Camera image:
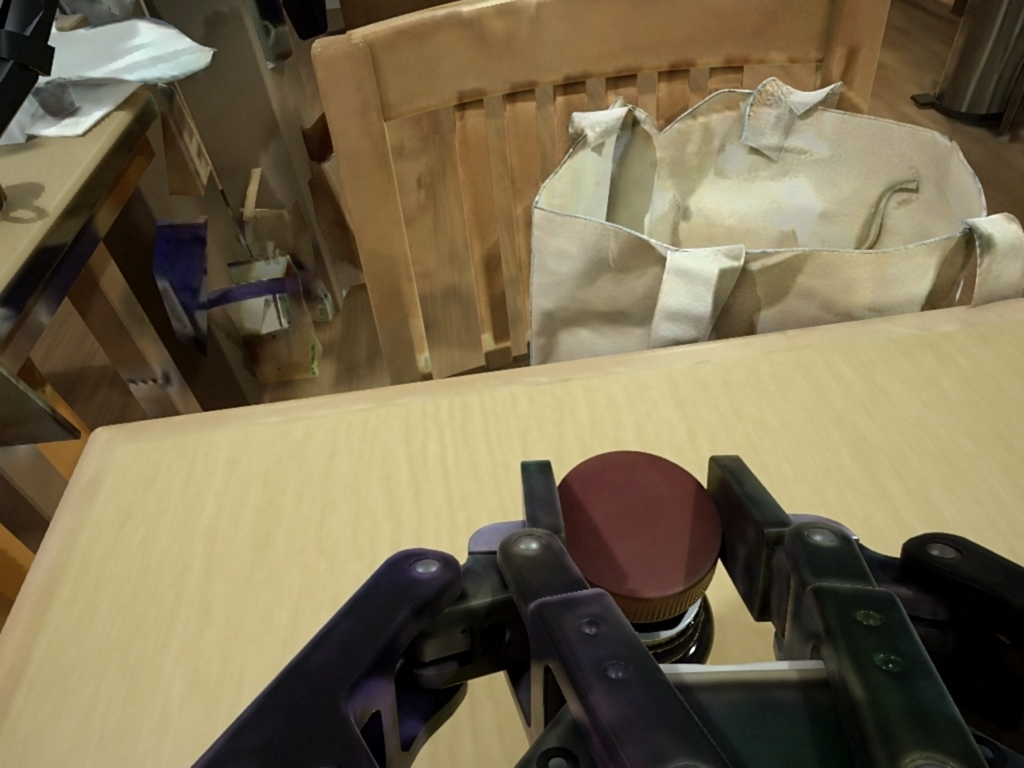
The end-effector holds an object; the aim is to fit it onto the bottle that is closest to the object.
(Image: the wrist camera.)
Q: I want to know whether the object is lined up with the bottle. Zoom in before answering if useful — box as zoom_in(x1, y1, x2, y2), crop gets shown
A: zoom_in(380, 430, 700, 750)
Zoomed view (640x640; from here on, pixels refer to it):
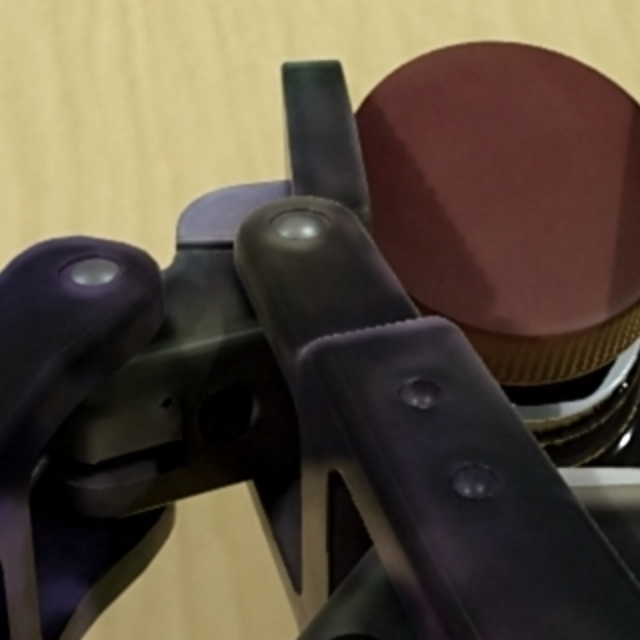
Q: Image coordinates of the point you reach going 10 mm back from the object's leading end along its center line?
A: (509, 178)
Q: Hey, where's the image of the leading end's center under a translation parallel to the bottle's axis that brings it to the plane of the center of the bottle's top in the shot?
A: (491, 330)
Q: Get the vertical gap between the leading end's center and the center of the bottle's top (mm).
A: 27.1 mm
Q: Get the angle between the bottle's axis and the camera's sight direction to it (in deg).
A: 30°
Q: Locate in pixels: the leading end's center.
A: (499, 222)
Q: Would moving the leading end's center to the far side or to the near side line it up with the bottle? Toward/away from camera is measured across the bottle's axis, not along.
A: far side
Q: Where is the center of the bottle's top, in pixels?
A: (515, 297)
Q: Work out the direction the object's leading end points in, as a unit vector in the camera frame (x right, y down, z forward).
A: [0.01, 0.69, 0.73]
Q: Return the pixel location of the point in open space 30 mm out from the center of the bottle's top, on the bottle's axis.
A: (527, 174)
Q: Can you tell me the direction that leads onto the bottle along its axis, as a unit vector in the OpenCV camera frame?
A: [0.08, 0.71, 0.70]
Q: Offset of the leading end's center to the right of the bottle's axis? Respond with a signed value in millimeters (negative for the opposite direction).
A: -2.9
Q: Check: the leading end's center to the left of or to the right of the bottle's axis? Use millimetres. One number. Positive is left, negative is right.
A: +2.9
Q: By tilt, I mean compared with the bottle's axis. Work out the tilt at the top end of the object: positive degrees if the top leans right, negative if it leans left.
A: +5°
